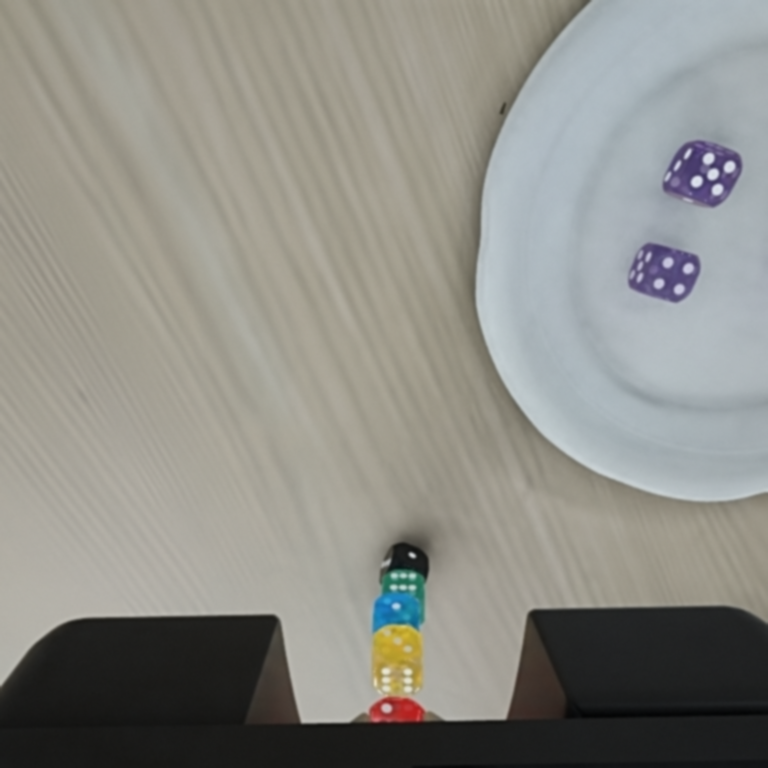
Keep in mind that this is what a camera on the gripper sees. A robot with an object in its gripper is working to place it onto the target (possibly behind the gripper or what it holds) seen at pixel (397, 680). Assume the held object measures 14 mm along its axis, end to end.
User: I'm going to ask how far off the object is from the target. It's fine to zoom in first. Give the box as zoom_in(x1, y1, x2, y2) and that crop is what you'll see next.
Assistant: zoom_in(340, 630, 450, 740)
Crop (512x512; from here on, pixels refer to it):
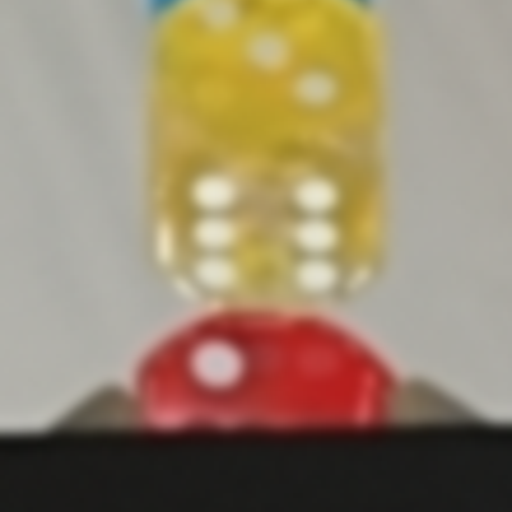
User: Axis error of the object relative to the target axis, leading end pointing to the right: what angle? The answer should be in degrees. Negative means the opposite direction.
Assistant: -3
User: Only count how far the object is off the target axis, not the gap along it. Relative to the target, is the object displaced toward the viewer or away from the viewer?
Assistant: Away from the viewer
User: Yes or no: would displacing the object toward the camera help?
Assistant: Yes
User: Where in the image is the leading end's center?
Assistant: (259, 395)
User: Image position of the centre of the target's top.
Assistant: (265, 235)
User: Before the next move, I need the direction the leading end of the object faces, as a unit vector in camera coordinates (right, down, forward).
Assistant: [0.00, -0.36, 0.93]
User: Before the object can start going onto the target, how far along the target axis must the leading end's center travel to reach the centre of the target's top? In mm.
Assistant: 10 mm
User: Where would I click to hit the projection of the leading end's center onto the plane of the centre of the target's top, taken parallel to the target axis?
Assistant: (263, 244)
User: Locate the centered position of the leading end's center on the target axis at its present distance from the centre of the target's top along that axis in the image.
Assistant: (262, 386)
